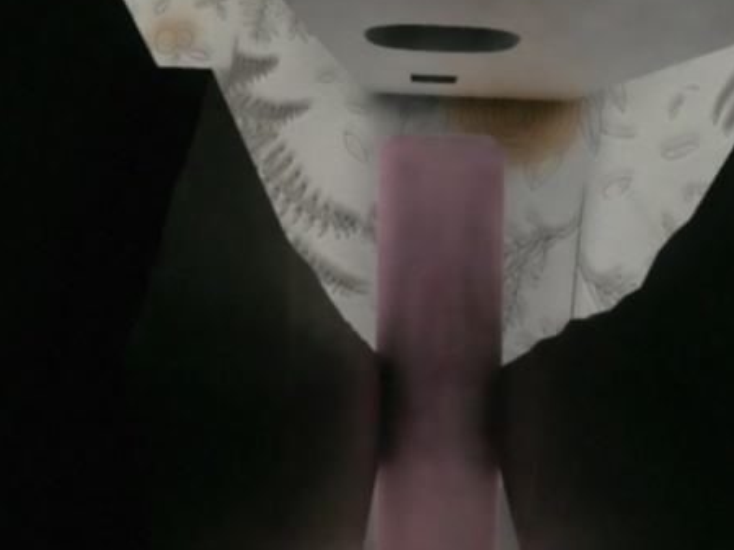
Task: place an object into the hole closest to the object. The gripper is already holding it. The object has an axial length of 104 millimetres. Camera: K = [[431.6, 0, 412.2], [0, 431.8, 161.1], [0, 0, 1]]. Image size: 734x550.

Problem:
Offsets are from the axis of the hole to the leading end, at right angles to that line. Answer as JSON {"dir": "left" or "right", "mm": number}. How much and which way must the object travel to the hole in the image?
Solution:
{"dir": "left", "mm": 1}

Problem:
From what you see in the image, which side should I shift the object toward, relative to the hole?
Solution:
The left

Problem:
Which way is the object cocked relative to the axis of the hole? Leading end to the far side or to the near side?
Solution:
near side

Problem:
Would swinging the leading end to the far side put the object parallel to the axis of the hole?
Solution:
yes

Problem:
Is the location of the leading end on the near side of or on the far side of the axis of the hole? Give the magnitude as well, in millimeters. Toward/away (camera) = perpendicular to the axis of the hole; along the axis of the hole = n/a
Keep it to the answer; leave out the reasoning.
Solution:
far side, 2 mm

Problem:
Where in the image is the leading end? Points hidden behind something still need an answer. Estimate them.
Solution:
[441, 133]

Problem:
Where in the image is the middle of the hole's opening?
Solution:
[441, 40]

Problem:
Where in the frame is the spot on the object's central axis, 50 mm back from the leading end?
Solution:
[437, 396]

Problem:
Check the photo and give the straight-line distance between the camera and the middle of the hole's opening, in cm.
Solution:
7.9 cm

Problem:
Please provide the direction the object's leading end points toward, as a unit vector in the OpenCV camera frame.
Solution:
[0.01, -1.00, -0.09]

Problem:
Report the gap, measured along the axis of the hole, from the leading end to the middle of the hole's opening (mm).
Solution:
16 mm

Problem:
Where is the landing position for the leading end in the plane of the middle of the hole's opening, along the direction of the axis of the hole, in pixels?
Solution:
[445, 42]

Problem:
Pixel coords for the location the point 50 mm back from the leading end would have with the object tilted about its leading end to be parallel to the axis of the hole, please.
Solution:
[428, 406]
